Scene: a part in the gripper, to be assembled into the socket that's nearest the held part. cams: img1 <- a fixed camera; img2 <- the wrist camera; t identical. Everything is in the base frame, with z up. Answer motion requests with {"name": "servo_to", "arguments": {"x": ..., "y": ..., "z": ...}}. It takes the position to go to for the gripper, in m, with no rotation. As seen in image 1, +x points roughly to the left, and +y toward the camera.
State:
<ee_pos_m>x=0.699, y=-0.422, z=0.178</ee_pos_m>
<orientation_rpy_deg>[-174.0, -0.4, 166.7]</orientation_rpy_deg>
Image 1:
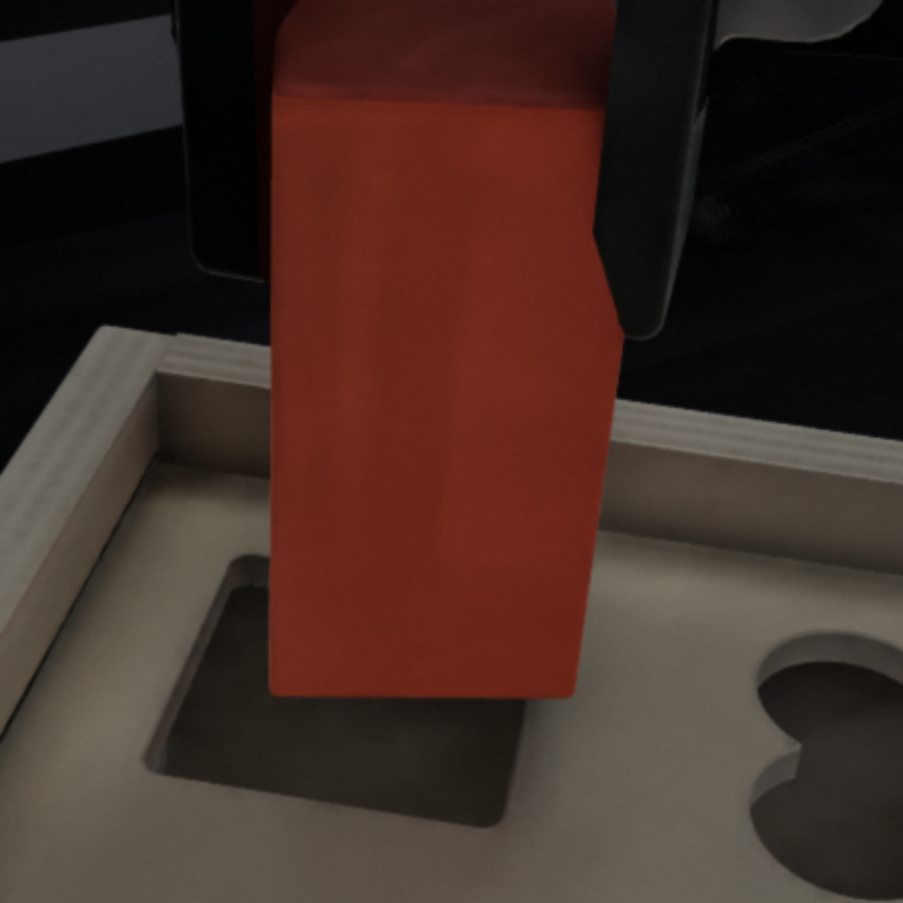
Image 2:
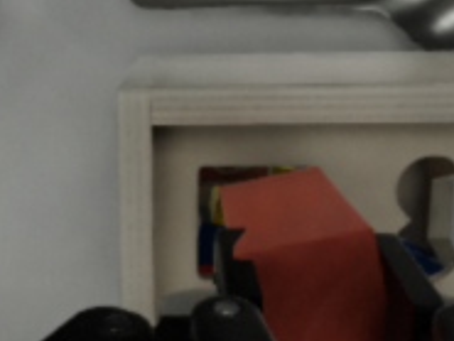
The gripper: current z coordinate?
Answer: 0.178 m
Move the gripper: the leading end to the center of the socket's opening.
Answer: {"name": "servo_to", "arguments": {"x": 0.705, "y": -0.421, "z": 0.169}}
